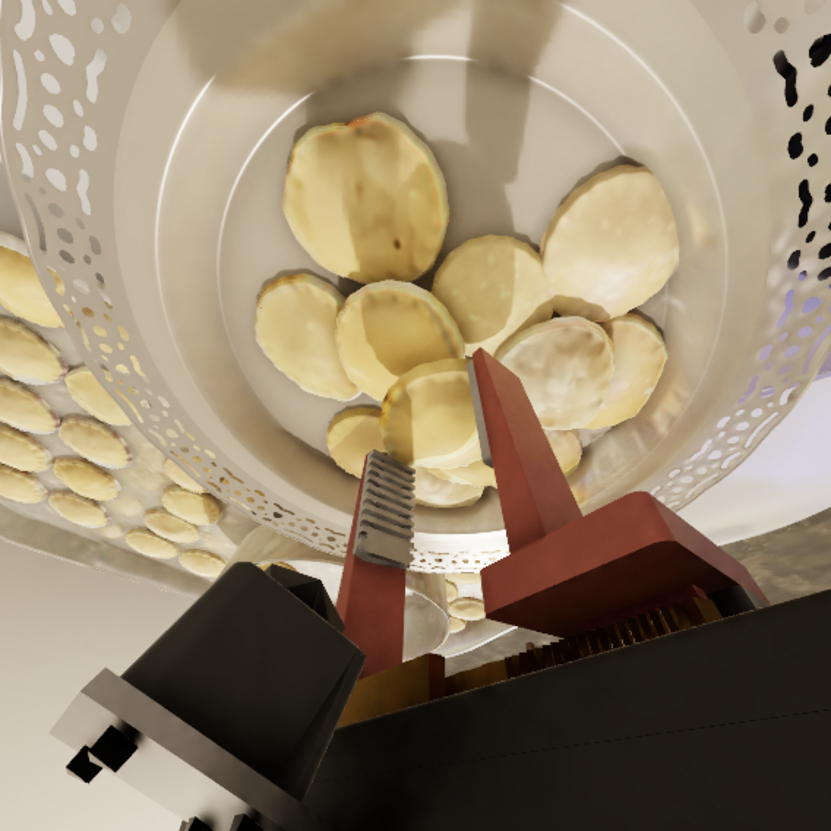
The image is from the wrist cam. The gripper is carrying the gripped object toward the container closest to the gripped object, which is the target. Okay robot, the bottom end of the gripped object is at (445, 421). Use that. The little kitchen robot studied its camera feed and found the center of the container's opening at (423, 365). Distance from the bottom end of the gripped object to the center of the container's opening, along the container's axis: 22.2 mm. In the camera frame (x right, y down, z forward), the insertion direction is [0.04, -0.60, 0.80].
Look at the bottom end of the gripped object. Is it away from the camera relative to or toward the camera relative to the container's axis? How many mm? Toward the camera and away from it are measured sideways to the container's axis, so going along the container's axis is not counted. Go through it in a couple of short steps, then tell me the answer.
Leading end at (445, 421), container at (423, 365)
Gap along the axis ≈ 22.2 mm
Pushed straight in, it lands at (448, 390)
Its miss has a component of 20.6 px away from the camera
Scale that way ≈ 2.07 px/mm
Offset = 20.6 / 2.07 = 10.0 mm
Answer: away, 10.0 mm
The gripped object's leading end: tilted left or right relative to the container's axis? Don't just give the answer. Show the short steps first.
Leading end at (445, 421)
10 mm back along its center line: (446, 440)
If it were straight, that would be at (443, 438)
The difference has a component of 3.6 px right
At about 2.81 px/mm, that's 3.6 / 2.81 = 1.3 mm
Its tail end leans asin(1.3 / 10) = 7° that way, so its leading end points left
Answer: left
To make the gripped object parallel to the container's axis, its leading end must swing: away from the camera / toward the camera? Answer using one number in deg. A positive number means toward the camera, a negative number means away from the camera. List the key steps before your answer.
Leading end at (445, 421)
10 mm back along its center line: (446, 440)
If it were straight, that would be at (443, 438)
The difference has a component of 1.9 px away from the camera
At about 2.15 px/mm, that's 1.9 / 2.15 = 0.9 mm
Its tail end leans asin(0.9 / 10) = 5° that way, so its leading end points toward the camera
Answer: -5
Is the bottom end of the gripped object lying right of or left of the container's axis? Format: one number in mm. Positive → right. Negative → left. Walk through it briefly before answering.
Leading end at (445, 421), container at (423, 365)
Gap along the axis ≈ 22.2 mm
Pushed straight in, it lands at (448, 390)
Its miss has a component of 28.0 px right
Scale that way ≈ 2.39 px/mm
Offset = 28.0 / 2.39 = 11.7 mm
Answer: 11.7
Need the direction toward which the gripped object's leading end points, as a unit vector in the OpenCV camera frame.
[-0.07, -0.69, 0.72]
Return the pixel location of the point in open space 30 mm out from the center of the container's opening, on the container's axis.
(414, 407)
